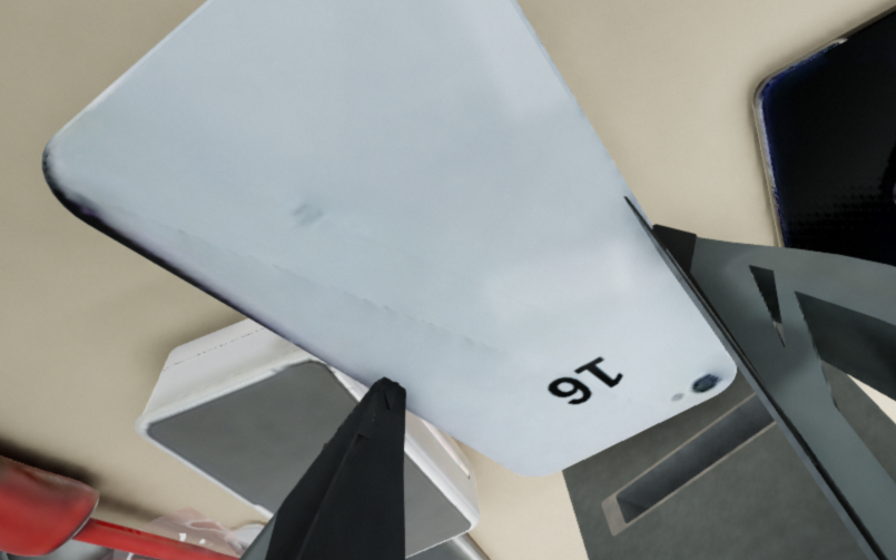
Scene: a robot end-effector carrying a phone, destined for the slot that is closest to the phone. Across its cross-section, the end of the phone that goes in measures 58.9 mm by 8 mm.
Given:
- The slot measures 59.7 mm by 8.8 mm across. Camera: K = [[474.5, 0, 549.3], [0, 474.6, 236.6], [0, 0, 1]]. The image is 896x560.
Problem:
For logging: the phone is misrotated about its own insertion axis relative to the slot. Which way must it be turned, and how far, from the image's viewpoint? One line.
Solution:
counterclockwise 6 degrees

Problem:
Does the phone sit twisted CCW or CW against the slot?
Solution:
It sits twisted 6° CW.

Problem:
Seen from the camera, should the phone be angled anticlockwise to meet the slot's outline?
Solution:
Yes

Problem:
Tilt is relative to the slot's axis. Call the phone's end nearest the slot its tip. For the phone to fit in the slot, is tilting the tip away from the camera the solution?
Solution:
No

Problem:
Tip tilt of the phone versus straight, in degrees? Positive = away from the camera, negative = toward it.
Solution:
+5°

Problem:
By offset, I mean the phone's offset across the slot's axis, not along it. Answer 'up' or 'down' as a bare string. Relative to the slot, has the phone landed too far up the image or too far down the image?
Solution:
down

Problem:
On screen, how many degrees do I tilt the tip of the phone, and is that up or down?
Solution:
7°, up

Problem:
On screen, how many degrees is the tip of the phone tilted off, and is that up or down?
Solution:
7°, down

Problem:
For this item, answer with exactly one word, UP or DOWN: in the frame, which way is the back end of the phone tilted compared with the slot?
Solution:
UP
